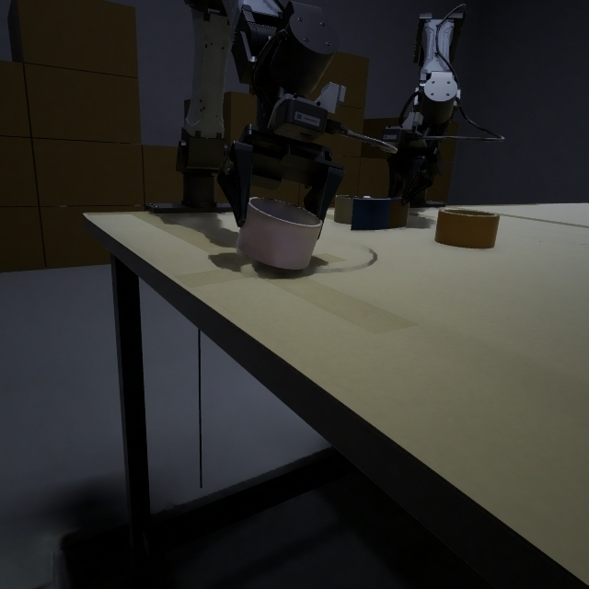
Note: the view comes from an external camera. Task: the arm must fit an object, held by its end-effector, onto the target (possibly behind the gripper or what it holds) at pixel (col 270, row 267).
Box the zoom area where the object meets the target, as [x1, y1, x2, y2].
[130, 50, 460, 380]
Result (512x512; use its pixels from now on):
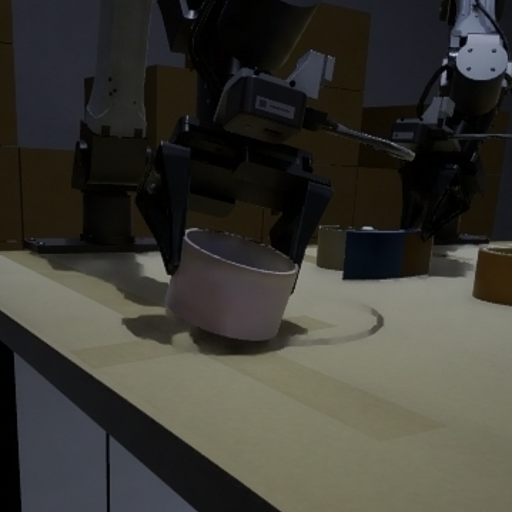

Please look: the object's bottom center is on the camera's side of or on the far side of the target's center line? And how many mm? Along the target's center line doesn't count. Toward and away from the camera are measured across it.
Hard to tell from this view: probably between 11.0 mm to the camera's side and 7.0 mm to the far side. A closer look or another angle would help.

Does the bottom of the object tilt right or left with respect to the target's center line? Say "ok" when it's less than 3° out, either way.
Left

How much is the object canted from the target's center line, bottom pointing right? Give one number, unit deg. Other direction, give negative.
-14

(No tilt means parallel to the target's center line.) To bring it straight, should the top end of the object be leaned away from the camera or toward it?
Lean it 7 degrees away from the camera.

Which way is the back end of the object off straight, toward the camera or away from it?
Toward the camera, by 7°.
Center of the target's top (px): [218, 337]
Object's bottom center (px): [221, 314]
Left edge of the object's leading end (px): [165, 298]
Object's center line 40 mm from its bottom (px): [238, 261]
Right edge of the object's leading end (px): [277, 330]
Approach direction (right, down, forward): [-0.05, 0.96, 0.29]
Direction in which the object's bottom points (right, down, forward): [-0.29, 0.87, 0.39]
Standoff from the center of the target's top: 16.2 mm
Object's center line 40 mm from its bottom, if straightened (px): [224, 257]
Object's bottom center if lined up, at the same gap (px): [219, 314]
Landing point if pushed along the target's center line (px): [221, 337]
